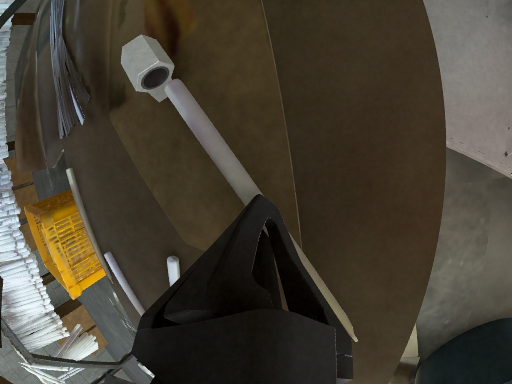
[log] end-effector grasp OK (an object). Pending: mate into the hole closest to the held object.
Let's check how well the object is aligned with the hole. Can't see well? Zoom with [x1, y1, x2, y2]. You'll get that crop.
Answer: [110, 20, 240, 150]
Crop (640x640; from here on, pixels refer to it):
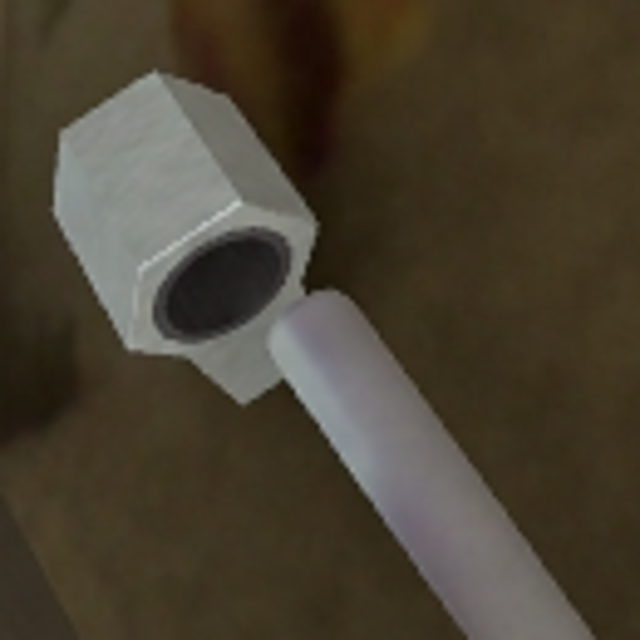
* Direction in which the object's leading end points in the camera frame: [-0.58, -0.81, 0.01]
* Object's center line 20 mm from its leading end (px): [385, 432]
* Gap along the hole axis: 14.7 mm

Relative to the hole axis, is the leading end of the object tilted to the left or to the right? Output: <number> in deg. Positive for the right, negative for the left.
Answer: -1
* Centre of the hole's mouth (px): [223, 286]

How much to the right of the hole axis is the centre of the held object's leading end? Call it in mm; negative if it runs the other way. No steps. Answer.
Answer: 6.4

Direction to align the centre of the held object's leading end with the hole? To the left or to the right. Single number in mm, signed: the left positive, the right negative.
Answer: 6.4
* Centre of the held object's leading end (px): [304, 318]
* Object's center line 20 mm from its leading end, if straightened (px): [382, 434]

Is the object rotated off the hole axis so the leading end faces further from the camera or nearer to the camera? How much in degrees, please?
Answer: 0°
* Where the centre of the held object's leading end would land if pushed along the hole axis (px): [254, 242]
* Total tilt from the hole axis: 1°
